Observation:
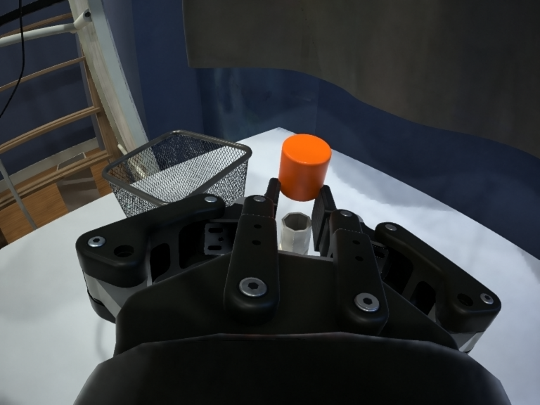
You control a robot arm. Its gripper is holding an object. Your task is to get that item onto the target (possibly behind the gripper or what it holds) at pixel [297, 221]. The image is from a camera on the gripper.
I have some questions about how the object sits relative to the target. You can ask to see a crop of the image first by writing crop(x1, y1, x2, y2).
crop(220, 110, 380, 270)
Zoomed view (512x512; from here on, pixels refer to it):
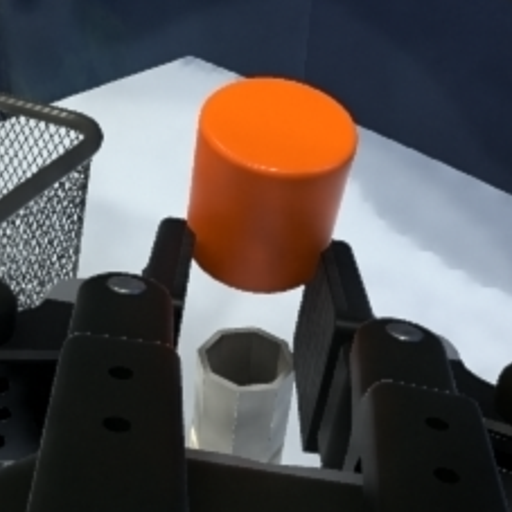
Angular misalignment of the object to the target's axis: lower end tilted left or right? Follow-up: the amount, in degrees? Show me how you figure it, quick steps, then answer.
Lower end at [255, 243]
20 mm back along its center line: [273, 153]
If it were straight, that would be at [265, 139]
The difference has a component of 9.6 px right
At about 6.38 px/mm, that's 9.6 / 6.38 = 1.5 mm
Its tail end leans asin(1.5 / 20) = 4° that way, so its lower end points left
=> Left, 4°
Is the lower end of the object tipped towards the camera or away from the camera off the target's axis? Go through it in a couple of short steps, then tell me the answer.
Lower end at [255, 243]
20 mm back along its center line: [273, 153]
If it were straight, that would be at [265, 139]
The difference has a component of 10.8 px towards the camera
At about 2.94 px/mm, that's 10.8 / 2.94 = 3.7 mm
Its tail end leans asin(3.7 / 20) = 11° that way, so its lower end points away from the camera
=> Away
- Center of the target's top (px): [247, 357]
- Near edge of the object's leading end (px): [249, 295]
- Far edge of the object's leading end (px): [261, 196]
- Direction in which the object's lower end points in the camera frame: [-0.06, 0.66, 0.75]
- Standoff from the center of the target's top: 27.4 mm
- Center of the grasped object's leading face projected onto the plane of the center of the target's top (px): [244, 362]
